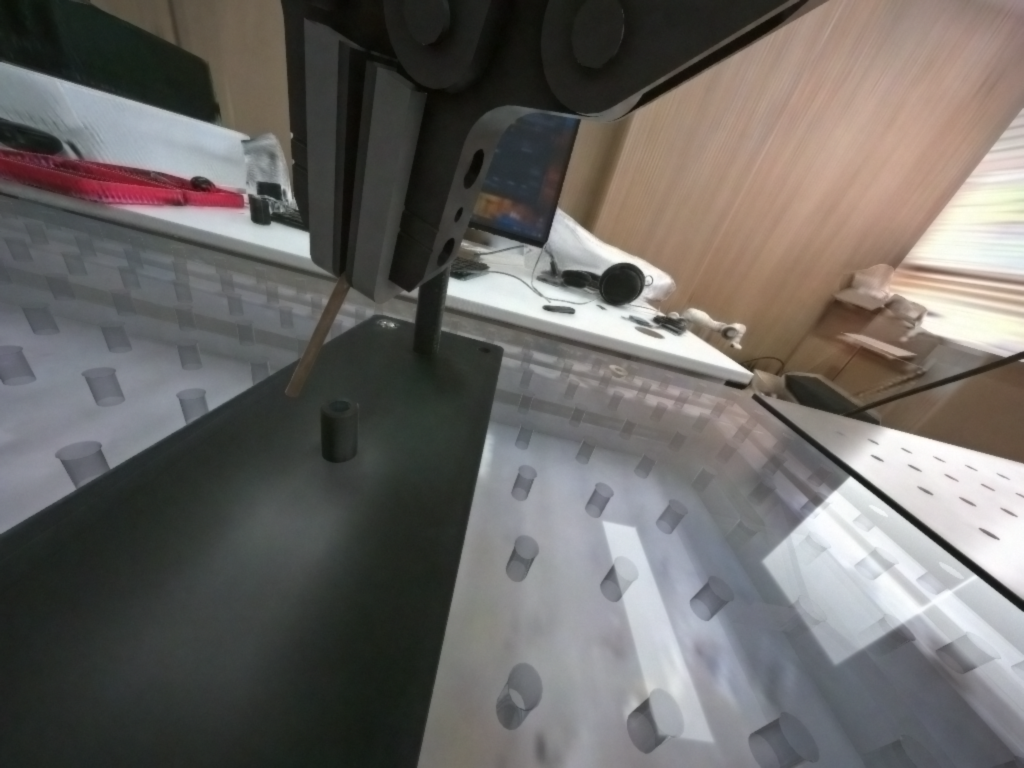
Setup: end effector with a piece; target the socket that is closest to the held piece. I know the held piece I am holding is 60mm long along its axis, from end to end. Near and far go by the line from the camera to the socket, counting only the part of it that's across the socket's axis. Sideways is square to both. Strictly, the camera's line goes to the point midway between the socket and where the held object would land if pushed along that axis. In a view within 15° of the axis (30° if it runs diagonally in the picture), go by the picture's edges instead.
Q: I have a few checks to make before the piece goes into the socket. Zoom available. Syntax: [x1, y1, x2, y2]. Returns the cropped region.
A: [190, 240, 390, 440]
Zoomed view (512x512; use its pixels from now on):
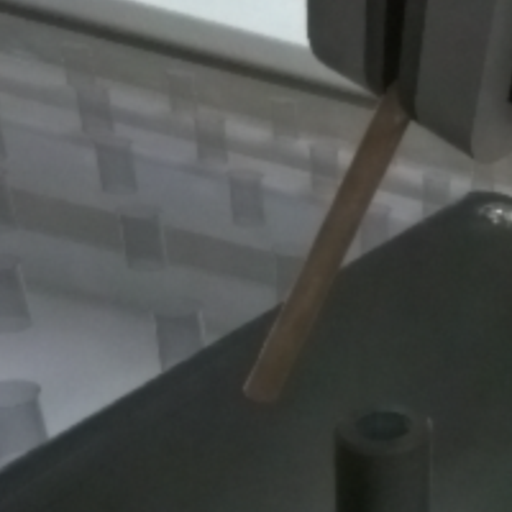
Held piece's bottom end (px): (259, 395)
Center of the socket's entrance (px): (384, 425)
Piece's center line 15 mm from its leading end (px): (330, 247)
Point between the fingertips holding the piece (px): (484, 12)
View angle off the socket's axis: 55.2°
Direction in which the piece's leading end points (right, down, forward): [-0.53, 0.83, 0.19]
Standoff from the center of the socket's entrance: 2 mm
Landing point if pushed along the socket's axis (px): (260, 410)
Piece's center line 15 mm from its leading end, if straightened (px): (244, 234)
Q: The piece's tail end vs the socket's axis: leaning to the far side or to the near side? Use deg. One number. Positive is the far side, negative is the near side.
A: +2.7
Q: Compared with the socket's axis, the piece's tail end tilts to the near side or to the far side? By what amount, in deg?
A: 2.7° to the far side
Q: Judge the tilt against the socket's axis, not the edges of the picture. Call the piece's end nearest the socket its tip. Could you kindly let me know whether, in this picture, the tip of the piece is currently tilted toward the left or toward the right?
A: The tip is tilted toward the left.
